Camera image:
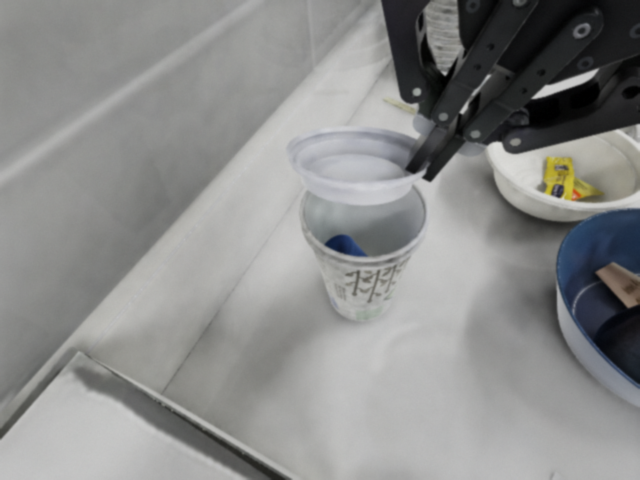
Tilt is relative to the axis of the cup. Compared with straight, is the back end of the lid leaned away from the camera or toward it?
Away from the camera
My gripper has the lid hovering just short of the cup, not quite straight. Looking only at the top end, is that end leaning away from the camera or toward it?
Away from the camera.
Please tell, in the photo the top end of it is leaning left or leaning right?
right
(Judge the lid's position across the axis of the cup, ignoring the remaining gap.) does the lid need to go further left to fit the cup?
no
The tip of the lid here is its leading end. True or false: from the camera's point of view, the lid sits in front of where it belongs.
False
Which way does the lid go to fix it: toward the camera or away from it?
Toward the camera, 8 mm.
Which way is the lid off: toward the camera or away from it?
Away from the camera, 8 mm.
